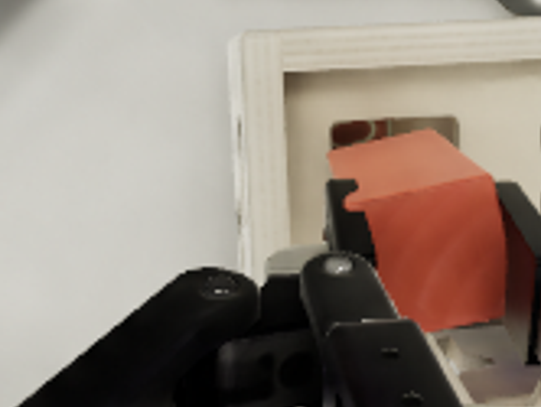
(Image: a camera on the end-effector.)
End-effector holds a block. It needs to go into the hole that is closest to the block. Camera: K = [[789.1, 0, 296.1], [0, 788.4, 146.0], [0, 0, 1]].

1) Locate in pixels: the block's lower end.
(390, 191)
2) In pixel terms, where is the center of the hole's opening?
(396, 182)
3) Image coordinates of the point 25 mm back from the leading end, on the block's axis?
(404, 214)
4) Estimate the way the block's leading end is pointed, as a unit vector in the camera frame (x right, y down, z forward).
[-0.01, -0.16, 0.99]
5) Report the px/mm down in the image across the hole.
3.7
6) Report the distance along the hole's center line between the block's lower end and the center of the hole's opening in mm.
Unclear from this far: about 0 to 12 mm. A closer look would help.
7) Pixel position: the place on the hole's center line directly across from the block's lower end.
(398, 184)
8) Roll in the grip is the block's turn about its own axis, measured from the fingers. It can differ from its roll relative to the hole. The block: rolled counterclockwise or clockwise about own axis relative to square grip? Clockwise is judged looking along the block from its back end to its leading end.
counterclockwise
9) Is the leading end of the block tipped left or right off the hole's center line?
right
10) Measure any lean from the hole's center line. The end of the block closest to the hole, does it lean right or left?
It leans right.
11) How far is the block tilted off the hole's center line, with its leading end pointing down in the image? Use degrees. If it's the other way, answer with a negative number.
-3
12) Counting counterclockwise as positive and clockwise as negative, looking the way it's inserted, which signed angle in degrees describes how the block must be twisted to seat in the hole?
-11°
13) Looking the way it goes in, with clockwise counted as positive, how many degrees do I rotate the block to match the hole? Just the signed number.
+11
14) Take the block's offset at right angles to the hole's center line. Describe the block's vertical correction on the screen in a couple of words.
Move it up
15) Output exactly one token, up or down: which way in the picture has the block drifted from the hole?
down
